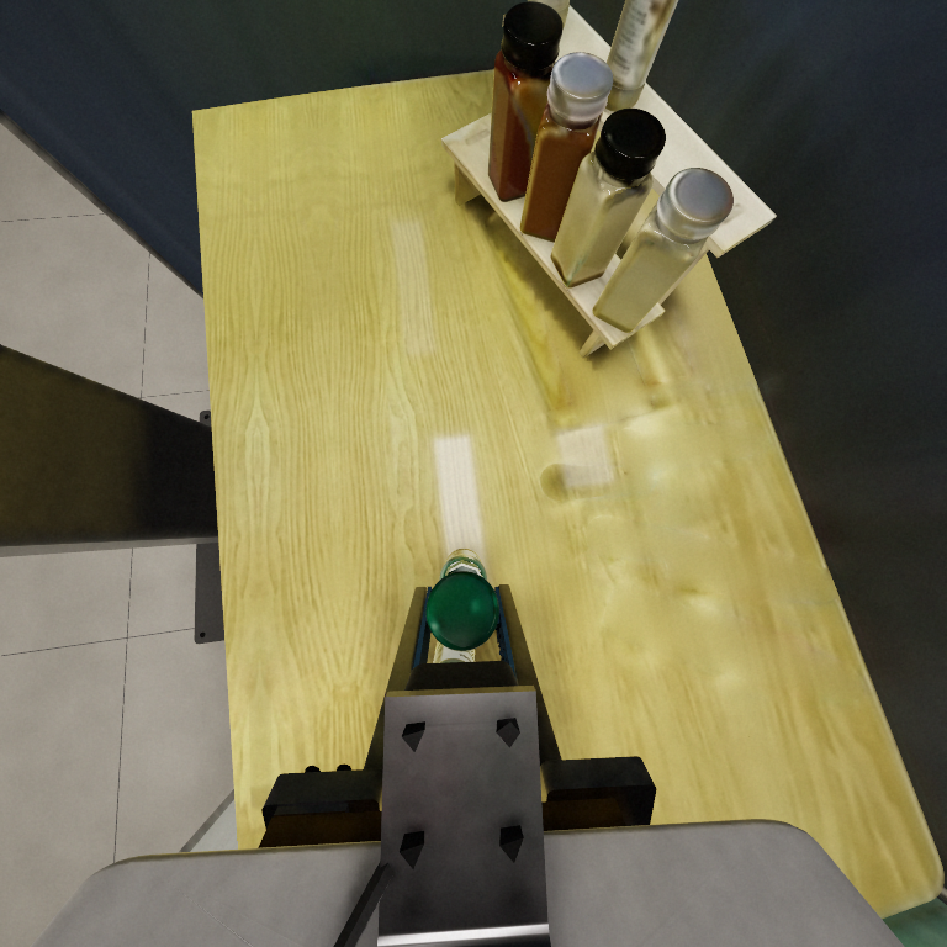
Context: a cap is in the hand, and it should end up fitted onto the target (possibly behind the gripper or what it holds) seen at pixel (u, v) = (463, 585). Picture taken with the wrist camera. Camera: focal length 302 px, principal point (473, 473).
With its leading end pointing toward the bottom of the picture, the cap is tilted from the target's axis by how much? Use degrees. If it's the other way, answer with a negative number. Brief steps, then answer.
Leading end at (462, 614)
20 mm back along its center line: (462, 608)
If it were straight, that would be at (462, 627)
The difference has a component of 17.2 px toward the top of the picture
At about 2.23 px/mm, that's 17.2 / 2.23 = 7.7 mm
Its back end leans asin(7.7 / 20) = 23° that way, so its leading end points toward the bottom of the picture
Answer: 23
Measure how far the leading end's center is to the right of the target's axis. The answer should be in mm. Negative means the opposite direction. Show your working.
Leading end at (462, 614), target at (463, 585)
Gap along the axis ≈ 34.9 mm
Pushed straight on, it lands at (463, 599)
Its miss has a component of 0.2 px to the left
Scale that way ≈ 1.53 px/mm
Offset = 0.2 / 1.53 = 0.1 mm
Answer: -0.1
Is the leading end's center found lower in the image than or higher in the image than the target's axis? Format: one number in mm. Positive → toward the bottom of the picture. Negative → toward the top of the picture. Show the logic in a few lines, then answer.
Leading end at (462, 614), target at (463, 585)
Gap along the axis ≈ 34.9 mm
Pushed straight on, it lands at (463, 599)
Its miss has a component of 13.5 px toward the bottom of the picture
Scale that way ≈ 1.61 px/mm
Offset = 13.5 / 1.61 = 8.4 mm
Answer: 8.4
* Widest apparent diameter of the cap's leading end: 70 px
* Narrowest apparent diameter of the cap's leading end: 64 px
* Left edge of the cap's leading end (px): (430, 615)
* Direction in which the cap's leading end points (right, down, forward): [-0.03, 0.54, 0.84]
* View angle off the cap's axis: 8°
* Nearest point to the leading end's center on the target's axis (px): (463, 598)
